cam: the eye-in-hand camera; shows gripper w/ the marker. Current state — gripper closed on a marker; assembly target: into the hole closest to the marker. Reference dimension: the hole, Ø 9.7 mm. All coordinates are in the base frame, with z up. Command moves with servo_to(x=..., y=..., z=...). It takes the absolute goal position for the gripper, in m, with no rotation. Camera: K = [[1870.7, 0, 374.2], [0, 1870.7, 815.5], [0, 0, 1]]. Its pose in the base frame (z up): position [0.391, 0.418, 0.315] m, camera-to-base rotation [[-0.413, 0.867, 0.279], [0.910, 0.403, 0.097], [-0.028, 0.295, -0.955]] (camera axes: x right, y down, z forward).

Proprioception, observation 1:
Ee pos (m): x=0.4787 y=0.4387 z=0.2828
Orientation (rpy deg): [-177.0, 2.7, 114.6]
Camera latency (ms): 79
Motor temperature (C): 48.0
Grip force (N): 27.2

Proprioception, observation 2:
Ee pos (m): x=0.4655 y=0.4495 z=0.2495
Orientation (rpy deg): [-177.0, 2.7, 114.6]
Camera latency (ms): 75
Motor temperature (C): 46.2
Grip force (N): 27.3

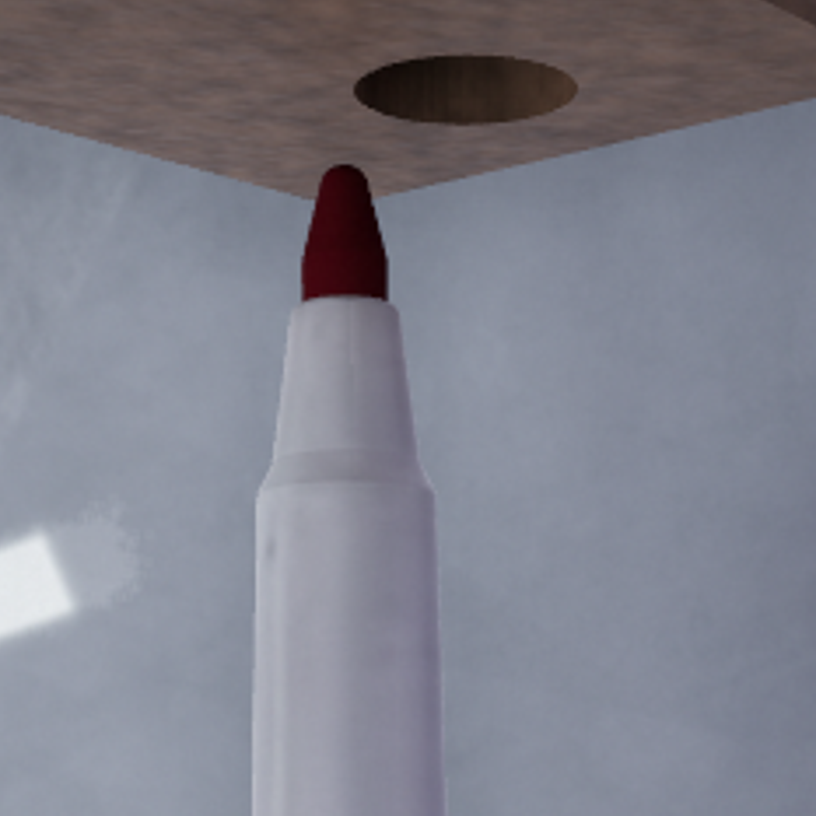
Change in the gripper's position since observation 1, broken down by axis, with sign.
x=-0.0132 y=0.0108 z=-0.0333
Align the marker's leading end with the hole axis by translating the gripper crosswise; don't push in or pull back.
servo_to(x=0.4630, y=0.4542, z=0.2510)
